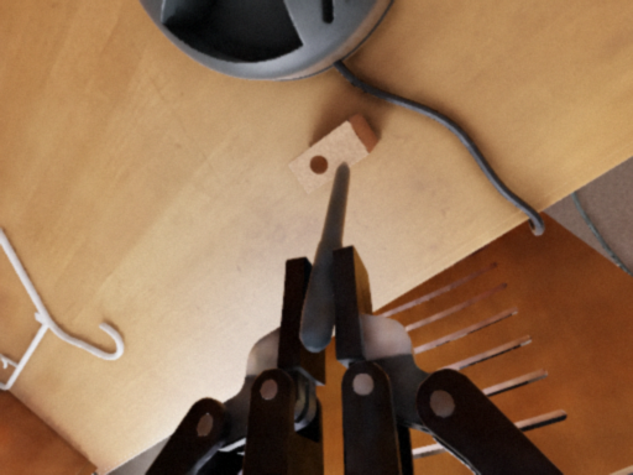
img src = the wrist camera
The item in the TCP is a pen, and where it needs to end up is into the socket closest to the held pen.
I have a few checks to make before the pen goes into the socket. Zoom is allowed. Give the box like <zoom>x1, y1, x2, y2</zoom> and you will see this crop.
<zoom>280, 110, 410, 240</zoom>
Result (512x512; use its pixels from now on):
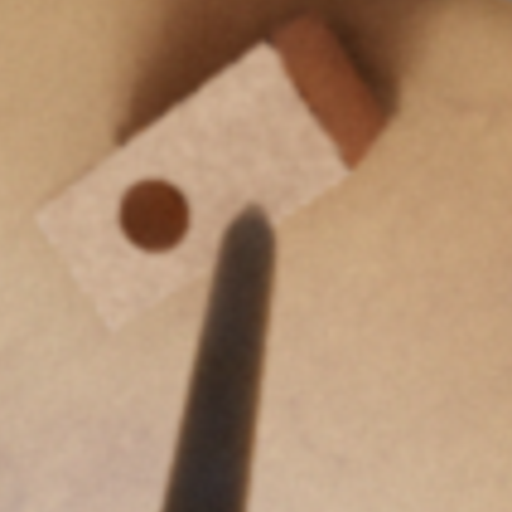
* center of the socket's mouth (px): (154, 215)
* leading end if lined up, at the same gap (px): (138, 228)
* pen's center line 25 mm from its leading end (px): (243, 271)
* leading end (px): (254, 208)
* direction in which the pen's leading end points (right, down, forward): [0.13, -0.53, 0.84]
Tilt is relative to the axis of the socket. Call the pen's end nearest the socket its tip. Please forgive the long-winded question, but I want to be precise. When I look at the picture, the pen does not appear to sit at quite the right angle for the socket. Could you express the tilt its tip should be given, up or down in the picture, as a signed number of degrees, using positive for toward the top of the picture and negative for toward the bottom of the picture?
-7°
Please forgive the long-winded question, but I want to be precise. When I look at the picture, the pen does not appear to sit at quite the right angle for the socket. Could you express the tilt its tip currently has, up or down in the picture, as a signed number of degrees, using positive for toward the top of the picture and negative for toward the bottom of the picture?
+7°
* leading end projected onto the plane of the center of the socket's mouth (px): (266, 195)
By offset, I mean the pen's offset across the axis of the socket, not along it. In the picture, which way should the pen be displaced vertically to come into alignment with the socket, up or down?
Down
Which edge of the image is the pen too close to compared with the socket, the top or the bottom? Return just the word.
top
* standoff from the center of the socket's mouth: 9 mm
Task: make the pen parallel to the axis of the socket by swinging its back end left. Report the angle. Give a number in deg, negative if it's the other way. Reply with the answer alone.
9
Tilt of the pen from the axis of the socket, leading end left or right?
left
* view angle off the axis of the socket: 21 deg
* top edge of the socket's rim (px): (154, 177)
